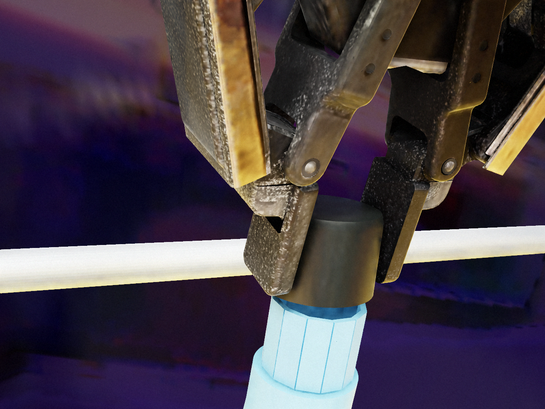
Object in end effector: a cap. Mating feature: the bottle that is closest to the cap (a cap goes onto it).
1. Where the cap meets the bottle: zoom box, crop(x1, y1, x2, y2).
crop(240, 170, 430, 360)
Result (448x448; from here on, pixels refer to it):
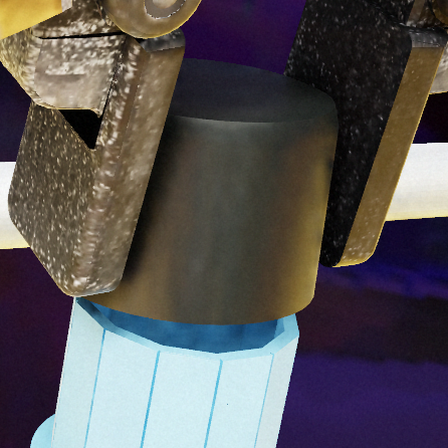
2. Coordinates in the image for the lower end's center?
(180, 275)
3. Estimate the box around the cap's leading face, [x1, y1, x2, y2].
[47, 232, 314, 325]
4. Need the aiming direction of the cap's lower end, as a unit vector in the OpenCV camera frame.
[-0.09, 0.97, 0.22]
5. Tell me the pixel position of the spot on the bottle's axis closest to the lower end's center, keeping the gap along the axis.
(190, 279)
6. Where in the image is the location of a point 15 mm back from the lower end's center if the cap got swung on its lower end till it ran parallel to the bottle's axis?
(198, 175)
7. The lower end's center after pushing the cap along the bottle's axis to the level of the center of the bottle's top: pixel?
(175, 299)
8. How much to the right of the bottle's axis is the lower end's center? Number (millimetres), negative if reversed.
-2
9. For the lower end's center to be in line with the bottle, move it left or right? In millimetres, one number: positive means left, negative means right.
-2
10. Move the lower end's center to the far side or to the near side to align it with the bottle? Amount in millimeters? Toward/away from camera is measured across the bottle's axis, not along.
near side, 1 mm
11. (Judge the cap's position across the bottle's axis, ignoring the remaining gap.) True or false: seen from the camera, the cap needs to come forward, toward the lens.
True
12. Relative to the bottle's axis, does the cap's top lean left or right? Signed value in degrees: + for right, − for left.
-4
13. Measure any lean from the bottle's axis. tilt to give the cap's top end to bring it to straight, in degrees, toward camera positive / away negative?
+5°
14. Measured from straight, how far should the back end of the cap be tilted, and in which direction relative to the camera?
5°, toward the camera
